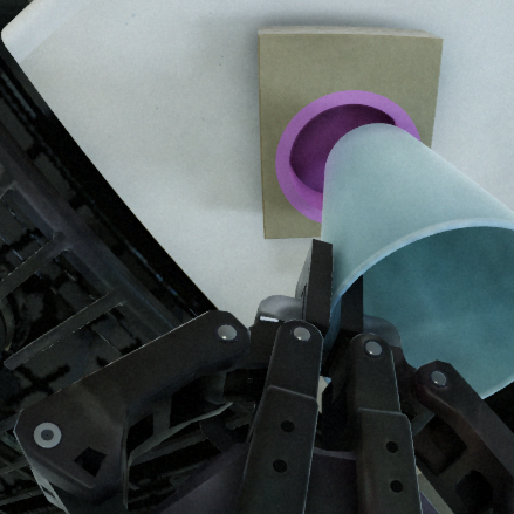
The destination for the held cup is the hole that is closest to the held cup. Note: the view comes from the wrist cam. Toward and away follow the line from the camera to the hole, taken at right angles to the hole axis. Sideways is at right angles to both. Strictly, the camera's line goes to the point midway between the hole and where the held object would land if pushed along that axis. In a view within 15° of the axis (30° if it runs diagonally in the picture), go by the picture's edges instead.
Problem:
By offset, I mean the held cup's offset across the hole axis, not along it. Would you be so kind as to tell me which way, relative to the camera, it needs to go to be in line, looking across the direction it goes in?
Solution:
Toward the camera

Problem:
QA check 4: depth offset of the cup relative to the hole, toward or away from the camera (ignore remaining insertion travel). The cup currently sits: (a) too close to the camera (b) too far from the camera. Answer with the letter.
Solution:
b

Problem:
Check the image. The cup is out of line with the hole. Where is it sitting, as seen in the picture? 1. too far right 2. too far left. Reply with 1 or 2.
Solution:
1

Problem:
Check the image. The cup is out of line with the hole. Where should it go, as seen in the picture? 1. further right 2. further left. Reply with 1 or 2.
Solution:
2
